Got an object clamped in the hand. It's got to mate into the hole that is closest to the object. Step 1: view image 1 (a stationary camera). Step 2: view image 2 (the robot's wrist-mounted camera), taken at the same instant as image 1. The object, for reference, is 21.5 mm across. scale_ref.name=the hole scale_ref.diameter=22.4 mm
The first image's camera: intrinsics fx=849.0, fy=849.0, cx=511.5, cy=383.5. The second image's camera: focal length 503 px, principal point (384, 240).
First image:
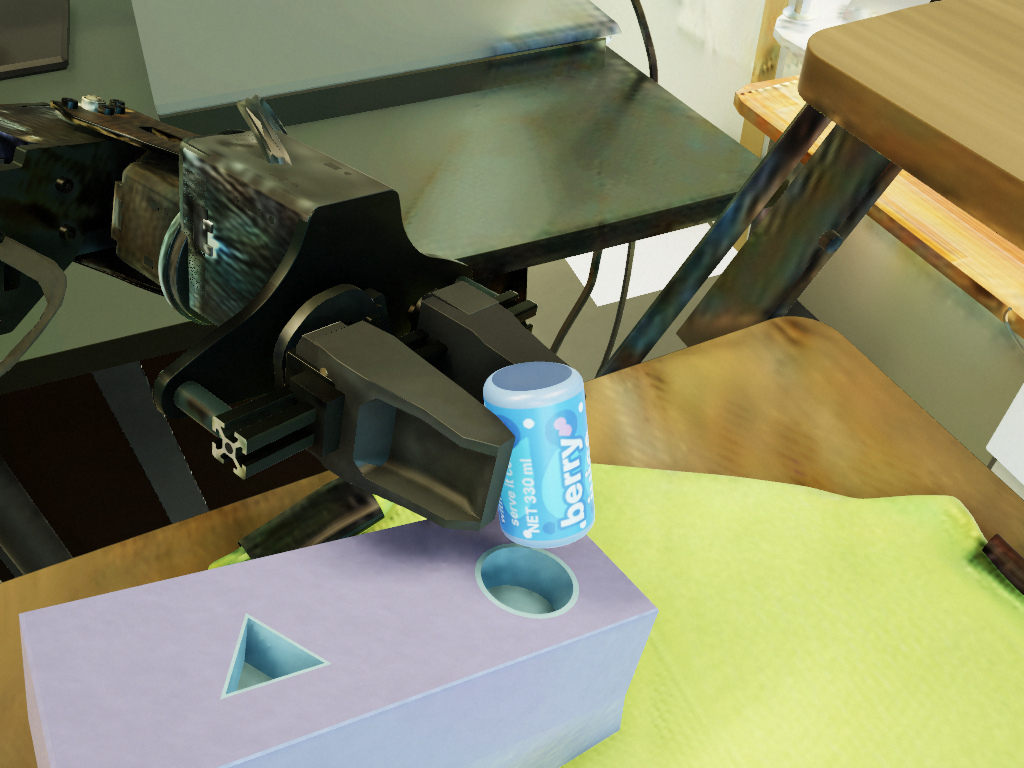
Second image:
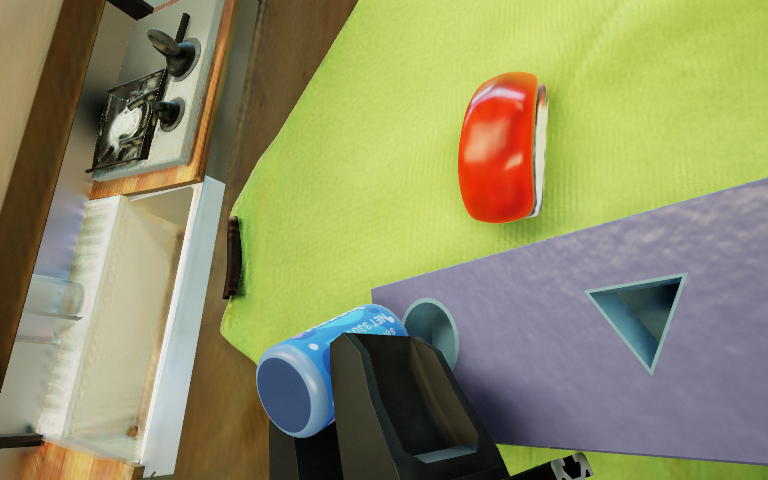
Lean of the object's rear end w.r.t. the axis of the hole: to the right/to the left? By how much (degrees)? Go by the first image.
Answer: 20° left

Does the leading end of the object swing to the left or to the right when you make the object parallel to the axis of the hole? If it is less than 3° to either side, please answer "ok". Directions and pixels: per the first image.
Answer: Left

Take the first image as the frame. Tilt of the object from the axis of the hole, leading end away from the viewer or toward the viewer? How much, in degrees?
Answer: 5° toward

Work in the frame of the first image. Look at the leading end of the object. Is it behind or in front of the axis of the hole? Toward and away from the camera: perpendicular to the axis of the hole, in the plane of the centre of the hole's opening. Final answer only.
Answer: In front

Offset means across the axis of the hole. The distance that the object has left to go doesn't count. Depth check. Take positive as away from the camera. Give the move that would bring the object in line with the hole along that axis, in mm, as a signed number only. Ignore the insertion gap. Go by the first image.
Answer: +0.6
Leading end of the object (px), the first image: (548, 529)
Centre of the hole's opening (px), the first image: (527, 578)
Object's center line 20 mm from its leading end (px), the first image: (539, 448)
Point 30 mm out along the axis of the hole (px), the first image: (556, 476)
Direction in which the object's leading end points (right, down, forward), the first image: [0.11, 0.93, 0.34]
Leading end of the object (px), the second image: (383, 338)
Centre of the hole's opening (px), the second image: (427, 340)
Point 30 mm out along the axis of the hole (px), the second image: (343, 347)
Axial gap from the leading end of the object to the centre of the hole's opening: 16.0 mm
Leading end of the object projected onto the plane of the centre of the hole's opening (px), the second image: (425, 335)
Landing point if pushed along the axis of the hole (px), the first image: (532, 582)
